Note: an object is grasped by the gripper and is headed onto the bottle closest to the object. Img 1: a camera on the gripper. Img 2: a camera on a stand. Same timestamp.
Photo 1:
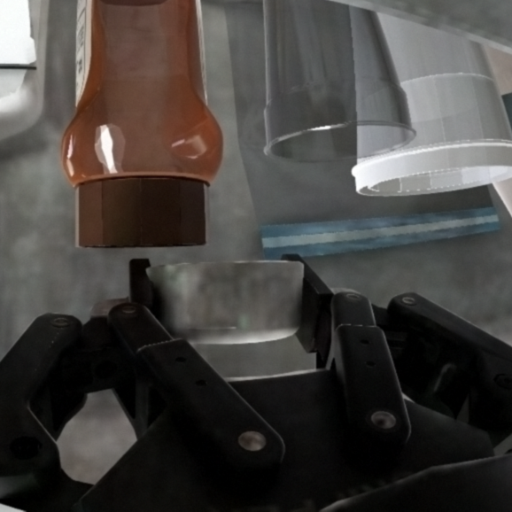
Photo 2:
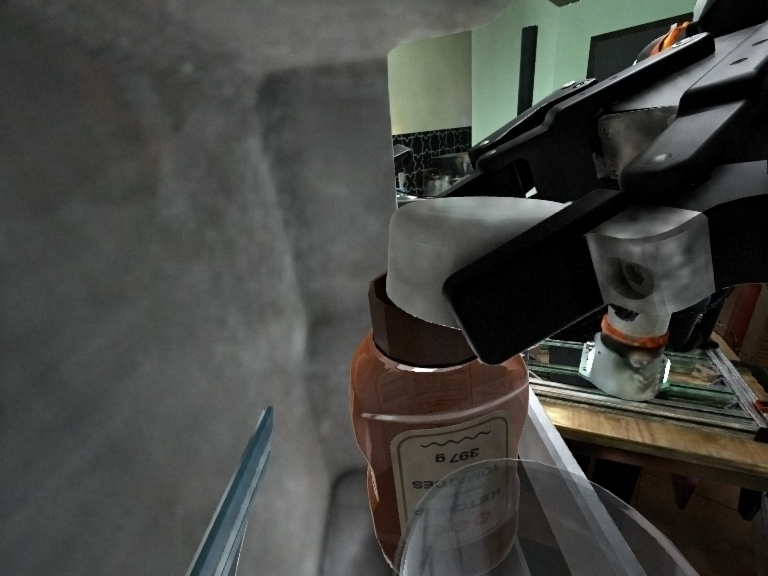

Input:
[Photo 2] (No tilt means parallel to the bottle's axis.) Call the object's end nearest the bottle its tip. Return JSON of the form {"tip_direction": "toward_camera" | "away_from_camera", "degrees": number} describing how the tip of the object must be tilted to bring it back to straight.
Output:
{"tip_direction": "away_from_camera", "degrees": 3}
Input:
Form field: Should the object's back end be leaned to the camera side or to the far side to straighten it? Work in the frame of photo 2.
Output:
The back end should be leaned 3° to the camera side.
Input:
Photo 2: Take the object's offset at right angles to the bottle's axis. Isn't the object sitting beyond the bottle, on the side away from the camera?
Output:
No
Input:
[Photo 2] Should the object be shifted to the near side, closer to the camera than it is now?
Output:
No
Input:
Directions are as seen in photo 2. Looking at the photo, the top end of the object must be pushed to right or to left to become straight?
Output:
left
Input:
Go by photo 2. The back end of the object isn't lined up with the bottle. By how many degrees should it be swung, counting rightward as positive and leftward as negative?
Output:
-5°
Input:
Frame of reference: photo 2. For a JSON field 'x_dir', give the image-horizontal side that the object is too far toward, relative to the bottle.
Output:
right
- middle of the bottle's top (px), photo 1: (142, 246)
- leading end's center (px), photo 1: (224, 267)
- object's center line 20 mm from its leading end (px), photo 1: (225, 325)
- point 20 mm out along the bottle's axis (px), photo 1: (143, 303)
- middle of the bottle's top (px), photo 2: (429, 282)
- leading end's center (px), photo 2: (477, 288)
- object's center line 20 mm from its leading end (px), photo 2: (483, 221)
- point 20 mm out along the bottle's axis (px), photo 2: (426, 230)
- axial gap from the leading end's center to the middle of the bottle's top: 7.8 mm
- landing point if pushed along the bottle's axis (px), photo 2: (477, 312)
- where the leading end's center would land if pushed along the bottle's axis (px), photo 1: (224, 244)
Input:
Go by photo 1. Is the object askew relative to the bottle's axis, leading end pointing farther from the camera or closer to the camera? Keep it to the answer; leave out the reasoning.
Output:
farther
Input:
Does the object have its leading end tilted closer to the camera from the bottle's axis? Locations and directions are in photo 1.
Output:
no
